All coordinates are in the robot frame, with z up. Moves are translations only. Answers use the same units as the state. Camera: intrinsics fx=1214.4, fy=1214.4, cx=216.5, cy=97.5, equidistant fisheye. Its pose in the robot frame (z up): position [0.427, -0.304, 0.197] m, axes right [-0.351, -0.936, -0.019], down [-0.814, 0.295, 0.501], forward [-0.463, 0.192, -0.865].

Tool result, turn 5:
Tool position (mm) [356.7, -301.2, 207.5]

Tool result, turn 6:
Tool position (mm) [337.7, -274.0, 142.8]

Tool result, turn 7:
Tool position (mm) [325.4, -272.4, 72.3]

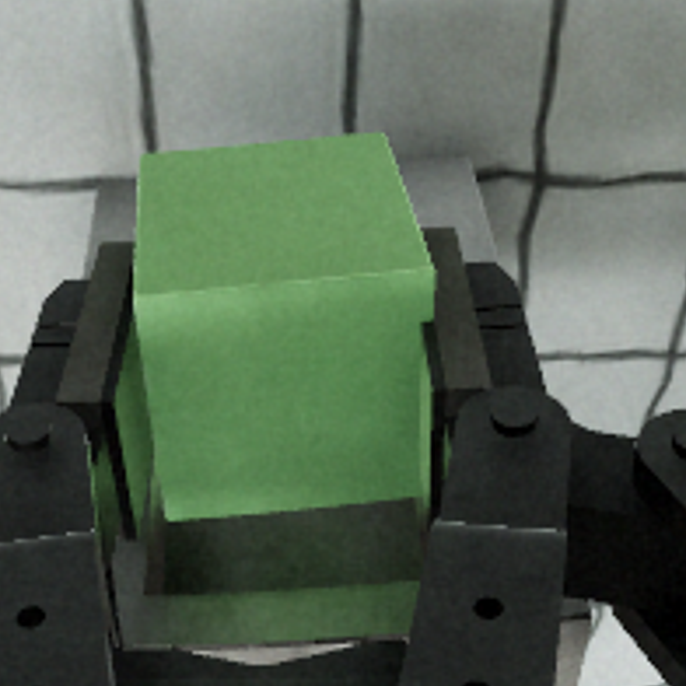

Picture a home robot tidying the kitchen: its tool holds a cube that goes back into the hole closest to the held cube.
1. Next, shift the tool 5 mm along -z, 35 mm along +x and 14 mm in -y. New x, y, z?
[360.4, -286.4, 67.3]
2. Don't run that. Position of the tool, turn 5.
[356.7, -301.2, 207.5]
